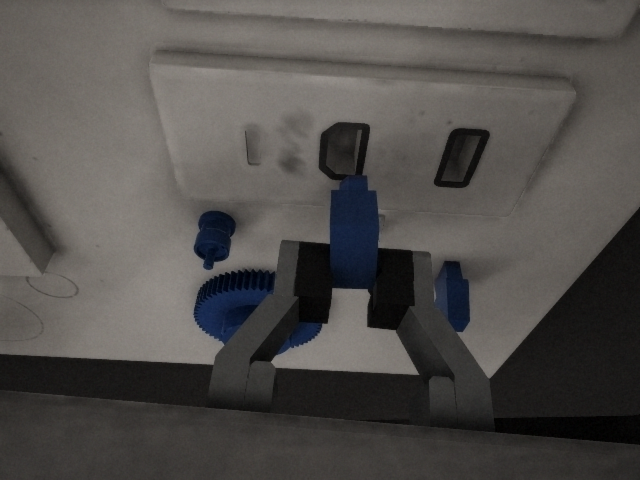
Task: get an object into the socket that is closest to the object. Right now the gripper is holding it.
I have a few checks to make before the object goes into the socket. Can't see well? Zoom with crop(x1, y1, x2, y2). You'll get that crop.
crop(210, 60, 440, 290)
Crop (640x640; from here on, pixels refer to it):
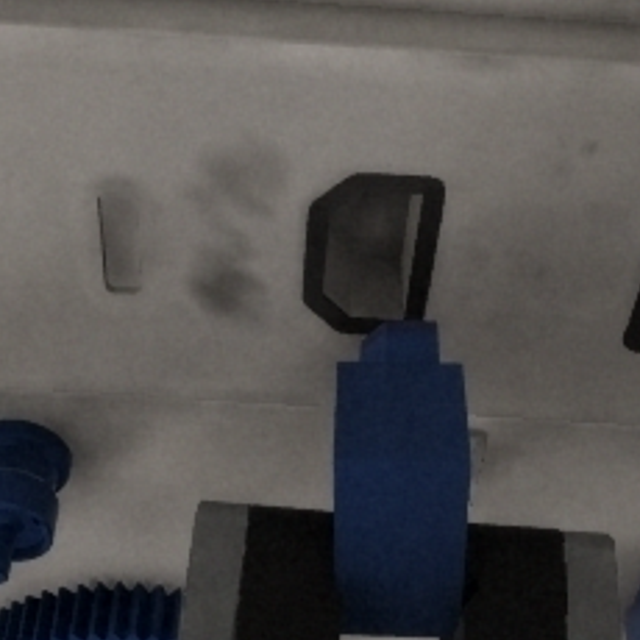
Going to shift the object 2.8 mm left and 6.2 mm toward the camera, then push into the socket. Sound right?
Not yet. Swing the object's tail end 13 deg away from the camera, pivoting on its leading end. Then make that move, and guide it straight in.
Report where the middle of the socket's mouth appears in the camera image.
[369, 259]
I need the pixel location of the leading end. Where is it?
[397, 392]
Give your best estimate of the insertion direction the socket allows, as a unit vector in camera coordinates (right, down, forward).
[0.03, -0.78, 0.63]
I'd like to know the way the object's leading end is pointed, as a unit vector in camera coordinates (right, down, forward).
[0.05, -0.62, 0.79]
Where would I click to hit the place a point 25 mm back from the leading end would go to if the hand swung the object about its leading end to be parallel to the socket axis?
[401, 581]
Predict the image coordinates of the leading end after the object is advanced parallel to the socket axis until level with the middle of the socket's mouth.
[395, 301]
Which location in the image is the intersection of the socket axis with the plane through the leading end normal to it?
[370, 351]
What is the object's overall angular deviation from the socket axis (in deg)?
13 deg
